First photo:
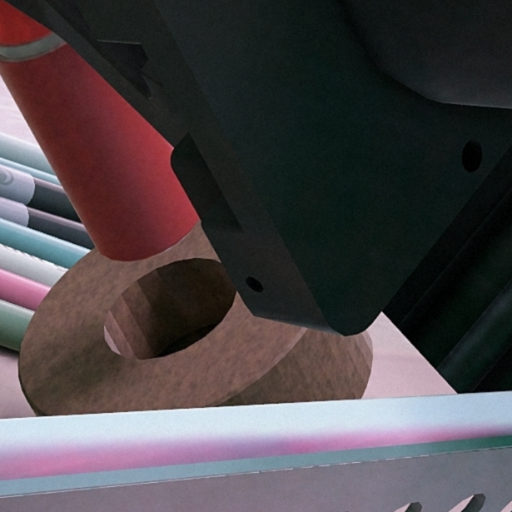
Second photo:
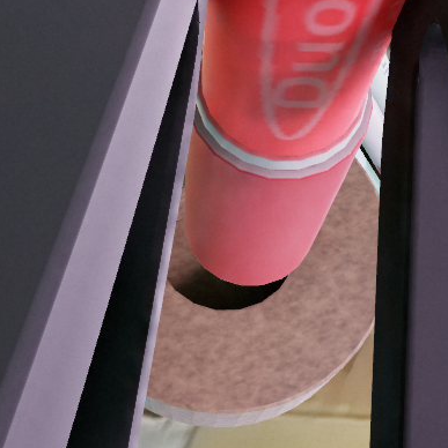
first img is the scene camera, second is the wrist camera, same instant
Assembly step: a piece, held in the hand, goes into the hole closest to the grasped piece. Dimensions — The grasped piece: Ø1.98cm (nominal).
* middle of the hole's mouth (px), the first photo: (169, 307)
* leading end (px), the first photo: (151, 224)
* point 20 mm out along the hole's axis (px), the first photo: (123, 222)
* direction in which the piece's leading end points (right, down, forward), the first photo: [0.40, 0.74, 0.54]
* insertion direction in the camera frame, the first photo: [0.40, 0.75, 0.53]
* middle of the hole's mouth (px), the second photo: (226, 240)
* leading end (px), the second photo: (249, 224)
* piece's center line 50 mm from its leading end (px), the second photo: (287, 62)
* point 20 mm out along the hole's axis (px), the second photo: (233, 199)
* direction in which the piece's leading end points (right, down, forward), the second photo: [-0.08, 0.39, 0.92]
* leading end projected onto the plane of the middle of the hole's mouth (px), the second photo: (241, 257)
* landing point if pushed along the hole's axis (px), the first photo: (191, 298)

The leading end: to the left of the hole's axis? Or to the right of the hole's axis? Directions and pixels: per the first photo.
right

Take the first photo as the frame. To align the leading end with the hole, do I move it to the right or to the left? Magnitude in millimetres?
left, 3.9 mm
